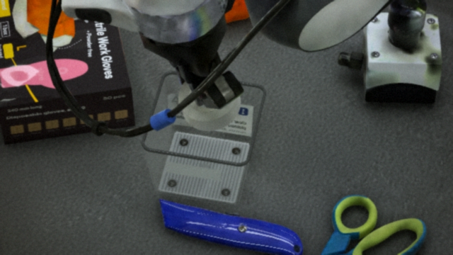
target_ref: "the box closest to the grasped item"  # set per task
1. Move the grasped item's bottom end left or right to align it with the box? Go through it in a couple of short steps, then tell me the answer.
Bottom at (211, 105), box at (204, 116)
Gap along the axis ≈ 8.4 mm
Pushed straight in, it lands at (211, 111)
Its miss has a component of 6.6 px right
Scale that way ≈ 1.09 px/mm
Offset = 6.6 / 1.09 = 6.1 mm
Answer: left

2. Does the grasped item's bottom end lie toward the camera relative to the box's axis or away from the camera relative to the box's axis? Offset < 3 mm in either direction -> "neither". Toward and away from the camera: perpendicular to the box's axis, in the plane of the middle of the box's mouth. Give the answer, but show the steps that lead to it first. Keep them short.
Bottom at (211, 105), box at (204, 116)
Gap along the axis ≈ 8.4 mm
Pushed straight in, it lands at (211, 111)
Its miss has a component of 4.7 px away from the camera
Scale that way ≈ 0.82 px/mm
Offset = 4.7 / 0.82 = 5.7 mm
Answer: away

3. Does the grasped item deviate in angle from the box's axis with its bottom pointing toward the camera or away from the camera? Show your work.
Bottom at (211, 105)
10 mm back along its center line: (209, 100)
If it were straight, that would be at (211, 98)
The difference has a component of 1.6 px toward the camera
At about 0.82 px/mm, that's 1.6 / 0.82 = 2.0 mm
Its tail end leans asin(2.0 / 10) = 12° that way, so its bottom points away from the camera
Answer: away
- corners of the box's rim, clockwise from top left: (165, 70), (265, 86), (246, 164), (142, 146)
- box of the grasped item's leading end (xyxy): [182, 80, 240, 131]
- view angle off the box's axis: 41°
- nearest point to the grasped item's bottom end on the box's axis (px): (204, 110)
